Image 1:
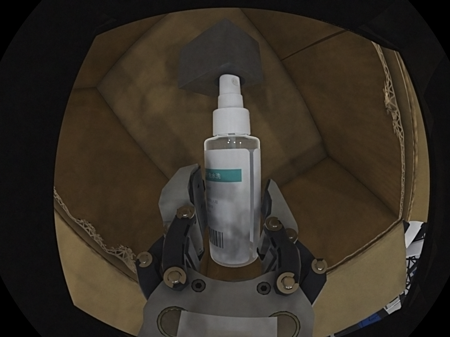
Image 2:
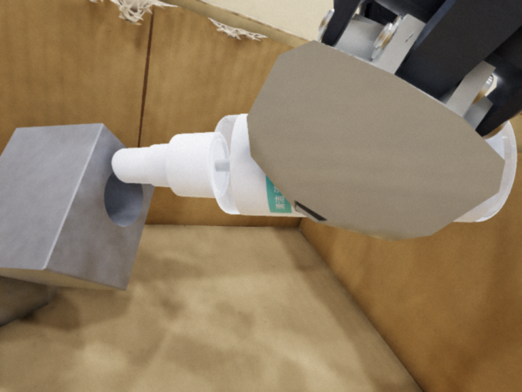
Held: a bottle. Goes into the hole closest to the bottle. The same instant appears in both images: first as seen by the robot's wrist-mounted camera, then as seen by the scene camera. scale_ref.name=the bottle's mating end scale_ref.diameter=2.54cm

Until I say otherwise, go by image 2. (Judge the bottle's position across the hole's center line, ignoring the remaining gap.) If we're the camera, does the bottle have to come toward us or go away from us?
away from us

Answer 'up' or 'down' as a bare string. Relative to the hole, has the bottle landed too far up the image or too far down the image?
up

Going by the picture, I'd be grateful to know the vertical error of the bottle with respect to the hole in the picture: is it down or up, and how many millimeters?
Up, 13.9 mm

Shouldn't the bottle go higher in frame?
No
